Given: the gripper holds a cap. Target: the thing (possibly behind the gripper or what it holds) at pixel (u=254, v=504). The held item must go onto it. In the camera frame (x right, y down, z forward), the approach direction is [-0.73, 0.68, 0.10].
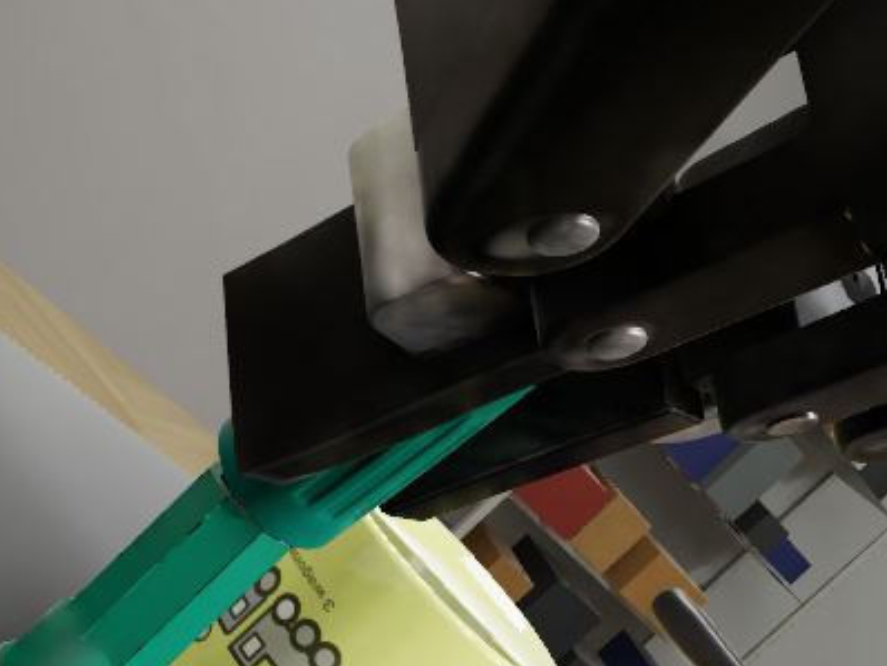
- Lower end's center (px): (279, 480)
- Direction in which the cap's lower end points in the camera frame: [-0.76, 0.48, 0.43]
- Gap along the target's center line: 3.7 mm
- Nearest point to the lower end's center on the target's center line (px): (278, 481)
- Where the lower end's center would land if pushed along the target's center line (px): (255, 503)
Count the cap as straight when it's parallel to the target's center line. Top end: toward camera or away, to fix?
away
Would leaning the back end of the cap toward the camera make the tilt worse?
Yes
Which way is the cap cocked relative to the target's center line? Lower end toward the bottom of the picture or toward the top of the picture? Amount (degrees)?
7° up
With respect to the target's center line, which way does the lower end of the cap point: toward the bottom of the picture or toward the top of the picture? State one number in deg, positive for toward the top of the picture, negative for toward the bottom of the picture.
7
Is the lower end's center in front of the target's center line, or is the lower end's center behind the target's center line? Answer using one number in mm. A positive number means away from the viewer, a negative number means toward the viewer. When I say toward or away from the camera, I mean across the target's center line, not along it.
0.4
